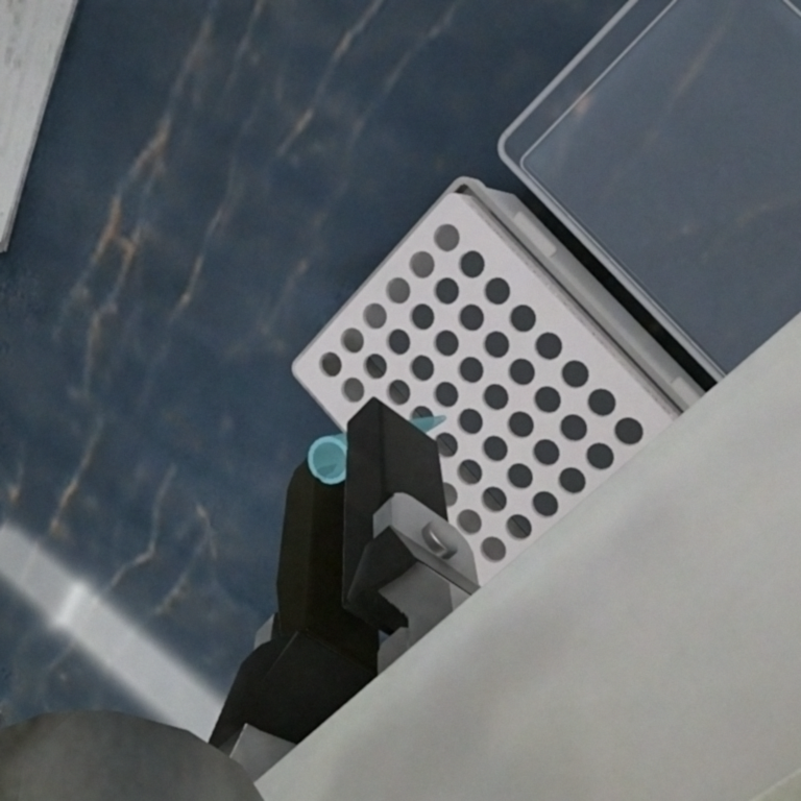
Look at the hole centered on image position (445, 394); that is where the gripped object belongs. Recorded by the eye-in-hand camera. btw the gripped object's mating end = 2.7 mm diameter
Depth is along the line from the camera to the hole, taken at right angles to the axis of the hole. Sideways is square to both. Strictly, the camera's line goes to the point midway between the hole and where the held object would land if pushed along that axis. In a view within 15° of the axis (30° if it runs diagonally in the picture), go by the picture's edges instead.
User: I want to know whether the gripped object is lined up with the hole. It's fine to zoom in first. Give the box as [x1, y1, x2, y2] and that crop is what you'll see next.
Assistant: [390, 320, 530, 460]
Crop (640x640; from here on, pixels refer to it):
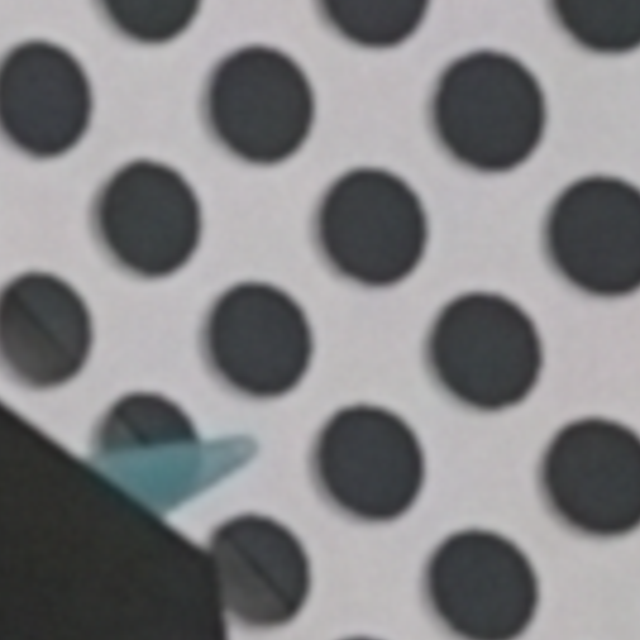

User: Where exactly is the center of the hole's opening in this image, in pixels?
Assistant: (254, 341)

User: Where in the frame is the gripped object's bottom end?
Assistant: (247, 448)

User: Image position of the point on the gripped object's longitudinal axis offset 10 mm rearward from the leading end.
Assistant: (188, 469)

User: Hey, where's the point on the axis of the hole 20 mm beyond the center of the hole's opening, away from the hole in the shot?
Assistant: (137, 388)

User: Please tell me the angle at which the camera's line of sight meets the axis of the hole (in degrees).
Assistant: 21.6

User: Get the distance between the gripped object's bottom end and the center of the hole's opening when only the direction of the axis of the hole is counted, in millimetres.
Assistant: 19.7

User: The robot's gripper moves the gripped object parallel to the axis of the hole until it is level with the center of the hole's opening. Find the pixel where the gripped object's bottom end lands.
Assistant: (355, 398)

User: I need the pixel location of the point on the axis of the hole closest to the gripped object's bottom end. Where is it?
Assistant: (139, 387)

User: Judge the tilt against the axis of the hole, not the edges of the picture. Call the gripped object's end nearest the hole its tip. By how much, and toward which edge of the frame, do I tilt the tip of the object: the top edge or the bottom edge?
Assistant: 1.9° toward the top edge

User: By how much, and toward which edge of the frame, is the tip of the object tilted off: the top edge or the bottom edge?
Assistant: 1.9° toward the bottom edge

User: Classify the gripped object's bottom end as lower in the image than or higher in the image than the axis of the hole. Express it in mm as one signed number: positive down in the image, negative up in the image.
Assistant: 5.8

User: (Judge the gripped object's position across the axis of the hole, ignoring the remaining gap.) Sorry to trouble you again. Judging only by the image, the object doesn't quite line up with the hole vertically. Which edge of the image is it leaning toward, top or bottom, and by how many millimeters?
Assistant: Bottom, 5.8 mm

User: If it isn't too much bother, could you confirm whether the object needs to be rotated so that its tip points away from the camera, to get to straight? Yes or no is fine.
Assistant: No

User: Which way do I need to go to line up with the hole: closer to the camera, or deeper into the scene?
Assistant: Deeper into the scene.

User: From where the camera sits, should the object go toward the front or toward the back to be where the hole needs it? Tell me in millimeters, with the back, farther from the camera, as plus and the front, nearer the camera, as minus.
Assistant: +4.7 mm
